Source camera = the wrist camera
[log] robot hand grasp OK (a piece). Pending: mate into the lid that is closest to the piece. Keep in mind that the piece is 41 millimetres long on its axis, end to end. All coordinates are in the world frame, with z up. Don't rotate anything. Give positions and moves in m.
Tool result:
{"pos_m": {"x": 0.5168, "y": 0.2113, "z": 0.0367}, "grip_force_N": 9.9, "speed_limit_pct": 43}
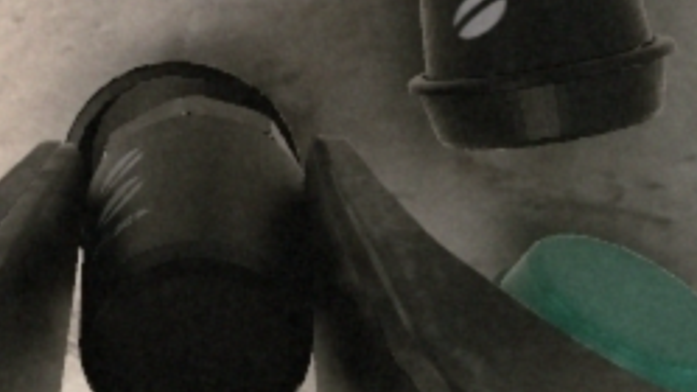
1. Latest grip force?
9.9 N

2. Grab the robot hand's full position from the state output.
{"x": 0.5168, "y": 0.2113, "z": 0.0367}
